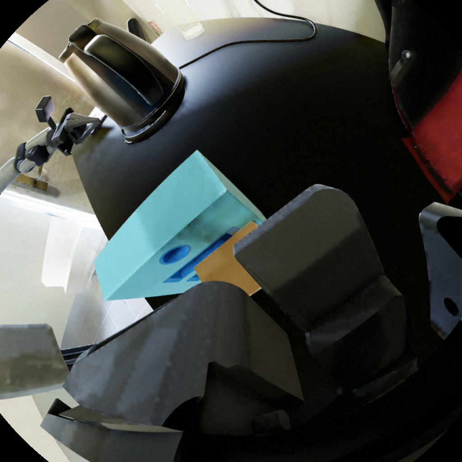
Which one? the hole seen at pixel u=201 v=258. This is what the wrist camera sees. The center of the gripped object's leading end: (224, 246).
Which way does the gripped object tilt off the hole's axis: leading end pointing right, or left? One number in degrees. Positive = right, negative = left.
0

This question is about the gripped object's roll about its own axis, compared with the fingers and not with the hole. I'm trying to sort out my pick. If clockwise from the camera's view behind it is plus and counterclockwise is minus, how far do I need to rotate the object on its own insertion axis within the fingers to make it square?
2°

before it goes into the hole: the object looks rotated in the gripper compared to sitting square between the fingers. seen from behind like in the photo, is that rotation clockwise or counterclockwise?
counterclockwise

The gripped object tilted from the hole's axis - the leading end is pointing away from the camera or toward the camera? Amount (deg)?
0°

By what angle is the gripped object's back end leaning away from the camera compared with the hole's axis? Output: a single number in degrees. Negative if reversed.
0

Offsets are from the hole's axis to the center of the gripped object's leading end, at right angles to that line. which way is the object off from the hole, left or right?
right

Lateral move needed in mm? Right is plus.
-16.6 mm

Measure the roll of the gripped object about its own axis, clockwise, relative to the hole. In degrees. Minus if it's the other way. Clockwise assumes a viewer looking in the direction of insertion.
-2

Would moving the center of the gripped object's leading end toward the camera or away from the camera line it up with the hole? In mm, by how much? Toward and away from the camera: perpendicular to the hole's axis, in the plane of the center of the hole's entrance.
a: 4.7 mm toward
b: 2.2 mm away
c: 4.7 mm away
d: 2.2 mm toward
c

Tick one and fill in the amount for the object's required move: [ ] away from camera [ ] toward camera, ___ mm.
Away from camera, 4.7 mm
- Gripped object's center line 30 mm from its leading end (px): (250, 286)
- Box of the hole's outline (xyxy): [169, 232, 236, 278]
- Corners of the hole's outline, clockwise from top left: (169, 278), (226, 232), (236, 236), (182, 278)
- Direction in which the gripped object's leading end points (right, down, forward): [-0.52, -0.77, 0.37]
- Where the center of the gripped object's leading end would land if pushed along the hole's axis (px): (222, 243)
